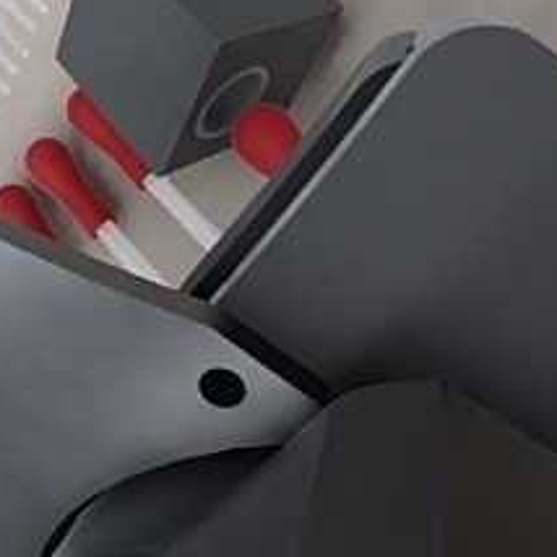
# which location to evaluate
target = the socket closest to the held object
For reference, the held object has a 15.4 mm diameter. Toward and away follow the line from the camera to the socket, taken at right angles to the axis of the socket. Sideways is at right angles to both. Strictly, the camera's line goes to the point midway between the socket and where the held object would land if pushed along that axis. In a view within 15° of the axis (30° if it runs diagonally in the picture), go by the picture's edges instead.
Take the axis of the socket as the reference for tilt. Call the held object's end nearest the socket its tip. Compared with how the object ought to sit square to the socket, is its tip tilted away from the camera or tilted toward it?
Away from the camera
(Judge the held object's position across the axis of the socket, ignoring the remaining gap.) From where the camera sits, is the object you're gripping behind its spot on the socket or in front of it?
Behind
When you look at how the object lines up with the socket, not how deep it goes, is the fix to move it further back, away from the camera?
No
